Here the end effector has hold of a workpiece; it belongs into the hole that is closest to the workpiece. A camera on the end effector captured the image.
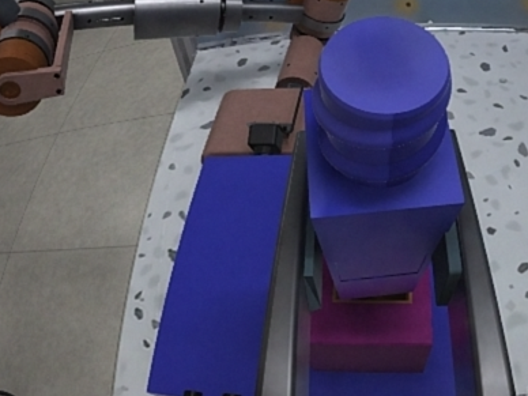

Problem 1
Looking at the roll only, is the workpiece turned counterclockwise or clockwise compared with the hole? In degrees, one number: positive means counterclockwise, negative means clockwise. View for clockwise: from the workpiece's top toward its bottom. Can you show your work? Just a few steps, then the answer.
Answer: Across its bottom, its midline runs from [336, 264] to [408, 257]
Matched to the hole, that would run from [336, 259] to [408, 261]
So it's rolled about 8° counterclockwise
=> 8
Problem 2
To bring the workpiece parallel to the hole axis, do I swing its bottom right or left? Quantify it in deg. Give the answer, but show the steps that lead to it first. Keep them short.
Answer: Bottom at [372, 260]
50 mm back along its center line: [374, 221]
If it were straight, that would be at [368, 187]
The difference has a component of 4.5 px right
At about 3.2 px/mm, that's 4.5 / 3.2 = 1.4 mm
Its top leans asin(1.4 / 50) = 2° that way, so its bottom points left
=> Right, 2 degrees
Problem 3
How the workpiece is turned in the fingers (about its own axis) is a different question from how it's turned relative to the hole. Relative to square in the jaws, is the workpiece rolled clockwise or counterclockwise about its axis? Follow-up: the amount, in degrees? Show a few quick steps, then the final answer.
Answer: Across its bottom, its midline runs from [336, 264] to [408, 257]
Square in the fingers, that would run from [336, 261] to [408, 260]
So it's rolled about 5° counterclockwise
=> Counterclockwise, 5 degrees
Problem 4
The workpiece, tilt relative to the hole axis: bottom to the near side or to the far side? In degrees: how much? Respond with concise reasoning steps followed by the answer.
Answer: If it were straight, the workpiece would be seen about 28° from end-on
It's seen about 14° from end-on
Its top leans 28 - 14 = 14° to the near side, so its bottom points to the far side
=> Far side, 14 degrees
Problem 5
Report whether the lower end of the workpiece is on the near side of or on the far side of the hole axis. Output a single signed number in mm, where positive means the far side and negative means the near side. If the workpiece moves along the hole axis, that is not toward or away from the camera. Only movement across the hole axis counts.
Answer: -0.2
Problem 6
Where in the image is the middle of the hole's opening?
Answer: [373, 267]
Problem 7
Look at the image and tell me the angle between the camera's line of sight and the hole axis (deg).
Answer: 27 degrees
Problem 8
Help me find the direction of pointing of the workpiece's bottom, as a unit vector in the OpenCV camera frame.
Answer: [-0.02, 0.33, 0.94]
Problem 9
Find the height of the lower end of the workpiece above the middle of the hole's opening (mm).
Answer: 6.2 mm
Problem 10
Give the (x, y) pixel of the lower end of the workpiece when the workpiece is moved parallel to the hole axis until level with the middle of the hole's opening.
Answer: [373, 267]
